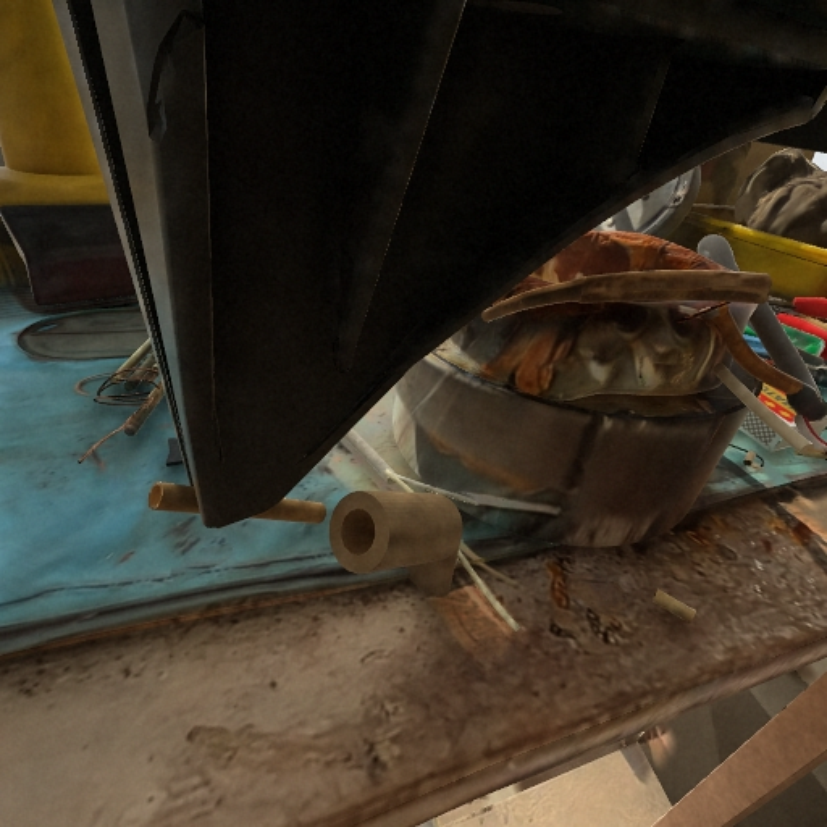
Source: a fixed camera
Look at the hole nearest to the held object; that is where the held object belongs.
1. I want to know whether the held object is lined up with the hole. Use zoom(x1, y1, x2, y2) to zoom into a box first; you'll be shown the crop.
zoom(220, 420, 390, 590)
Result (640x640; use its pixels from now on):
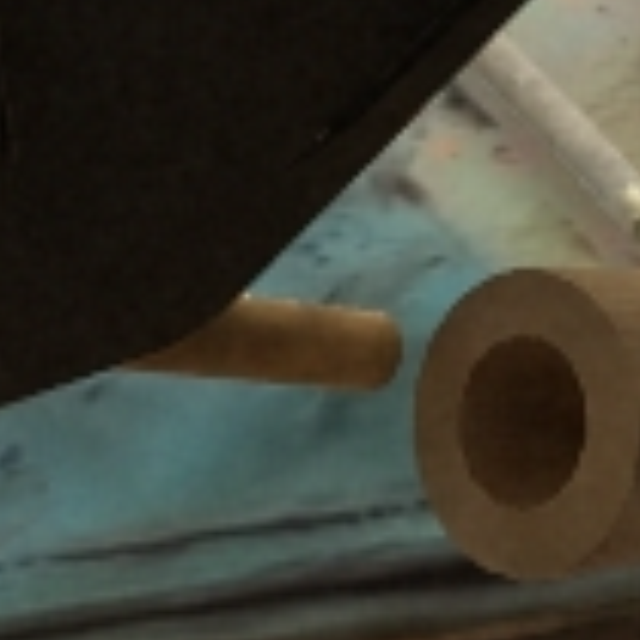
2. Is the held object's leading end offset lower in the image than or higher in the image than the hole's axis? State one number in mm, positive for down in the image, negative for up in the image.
-4.2
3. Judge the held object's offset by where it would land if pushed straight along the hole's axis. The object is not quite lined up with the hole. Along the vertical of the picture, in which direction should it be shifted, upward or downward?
Downward
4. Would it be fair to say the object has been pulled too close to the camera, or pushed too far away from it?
pushed
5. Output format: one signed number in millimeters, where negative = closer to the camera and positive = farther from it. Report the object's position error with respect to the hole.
9.8
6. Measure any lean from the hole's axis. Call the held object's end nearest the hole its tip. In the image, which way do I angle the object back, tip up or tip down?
Tip up
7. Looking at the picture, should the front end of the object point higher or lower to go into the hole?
higher
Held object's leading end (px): (375, 351)
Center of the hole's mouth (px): (521, 421)
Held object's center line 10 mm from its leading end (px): (239, 337)
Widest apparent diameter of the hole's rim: 173 px
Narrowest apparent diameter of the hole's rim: 127 px
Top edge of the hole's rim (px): (520, 333)
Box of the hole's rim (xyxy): [459, 335, 586, 508]
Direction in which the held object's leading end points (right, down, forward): [0.58, 0.24, 0.77]
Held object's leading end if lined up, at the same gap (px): (501, 422)
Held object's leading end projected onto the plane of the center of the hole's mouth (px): (395, 351)
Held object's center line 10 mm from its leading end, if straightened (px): (240, 353)
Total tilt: 5°
